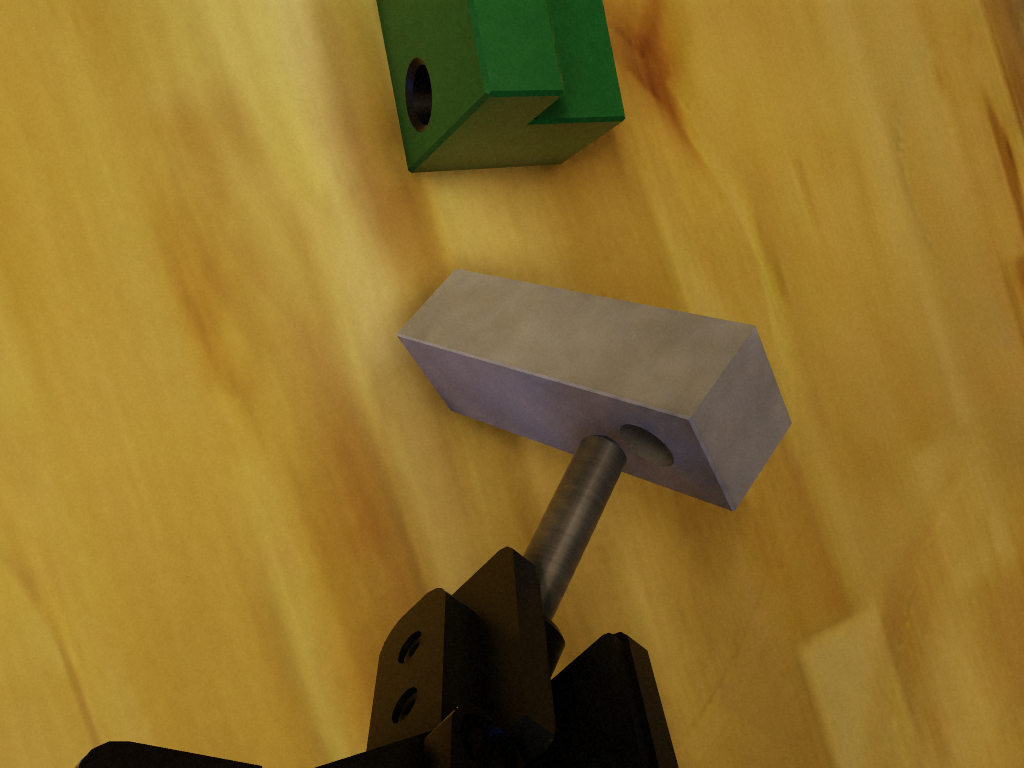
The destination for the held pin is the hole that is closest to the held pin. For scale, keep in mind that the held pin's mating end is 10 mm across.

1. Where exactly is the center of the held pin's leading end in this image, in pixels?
[606, 445]
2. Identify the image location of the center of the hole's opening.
[646, 445]
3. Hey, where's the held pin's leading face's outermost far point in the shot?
[599, 456]
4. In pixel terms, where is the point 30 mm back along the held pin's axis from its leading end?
[544, 571]
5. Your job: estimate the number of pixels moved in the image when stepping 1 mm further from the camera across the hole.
2.0
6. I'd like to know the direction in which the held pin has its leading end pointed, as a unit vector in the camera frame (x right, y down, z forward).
[0.43, -0.74, 0.51]
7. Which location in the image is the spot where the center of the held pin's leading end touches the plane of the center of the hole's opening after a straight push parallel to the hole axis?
[619, 427]
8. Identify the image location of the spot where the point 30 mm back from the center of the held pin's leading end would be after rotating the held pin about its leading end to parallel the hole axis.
[518, 563]
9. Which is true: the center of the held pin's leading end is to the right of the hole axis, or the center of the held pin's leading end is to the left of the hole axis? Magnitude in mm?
Left, 6.5 mm
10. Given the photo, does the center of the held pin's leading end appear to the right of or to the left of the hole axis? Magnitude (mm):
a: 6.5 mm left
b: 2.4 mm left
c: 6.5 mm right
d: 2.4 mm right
a
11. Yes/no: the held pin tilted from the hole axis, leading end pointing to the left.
Yes
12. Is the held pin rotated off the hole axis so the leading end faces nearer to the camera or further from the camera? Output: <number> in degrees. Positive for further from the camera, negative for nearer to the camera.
+8
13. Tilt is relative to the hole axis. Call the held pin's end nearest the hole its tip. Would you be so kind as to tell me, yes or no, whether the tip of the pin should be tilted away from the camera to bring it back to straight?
No
